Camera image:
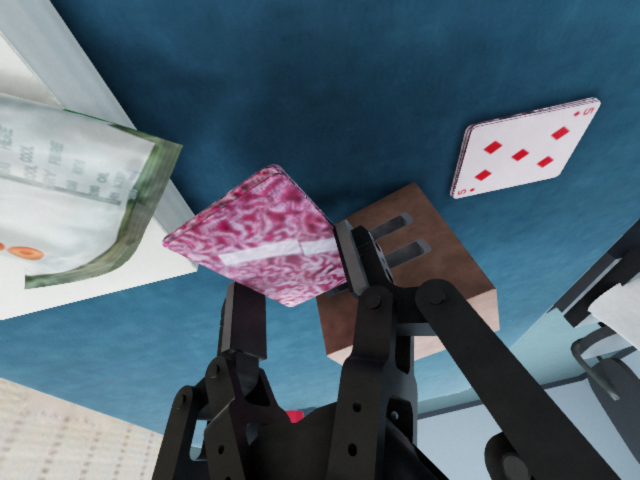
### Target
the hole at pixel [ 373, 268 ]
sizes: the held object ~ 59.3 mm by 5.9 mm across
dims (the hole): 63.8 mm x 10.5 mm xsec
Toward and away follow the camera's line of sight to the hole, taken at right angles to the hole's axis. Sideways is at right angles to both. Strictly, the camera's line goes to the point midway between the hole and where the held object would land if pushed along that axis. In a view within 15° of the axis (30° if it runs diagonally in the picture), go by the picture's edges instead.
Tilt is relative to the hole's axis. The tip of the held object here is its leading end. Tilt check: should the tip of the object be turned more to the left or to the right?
left
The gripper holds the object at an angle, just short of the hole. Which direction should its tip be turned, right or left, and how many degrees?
Left, 5 degrees
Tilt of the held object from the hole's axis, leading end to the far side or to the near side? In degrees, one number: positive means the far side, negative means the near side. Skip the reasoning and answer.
+5
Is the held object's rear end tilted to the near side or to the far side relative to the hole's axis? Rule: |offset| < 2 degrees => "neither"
near side
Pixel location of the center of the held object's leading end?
(328, 285)
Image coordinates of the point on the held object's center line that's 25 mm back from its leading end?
(306, 270)
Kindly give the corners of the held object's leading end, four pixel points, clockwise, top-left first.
(291, 299), (367, 261), (370, 270), (292, 307)
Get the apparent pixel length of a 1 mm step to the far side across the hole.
1.3
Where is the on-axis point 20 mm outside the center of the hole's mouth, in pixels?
(362, 251)
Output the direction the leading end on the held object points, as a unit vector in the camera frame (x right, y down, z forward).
[0.51, 0.46, 0.73]
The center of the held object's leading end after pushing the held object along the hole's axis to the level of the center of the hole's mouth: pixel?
(338, 295)
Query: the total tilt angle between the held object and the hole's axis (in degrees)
7
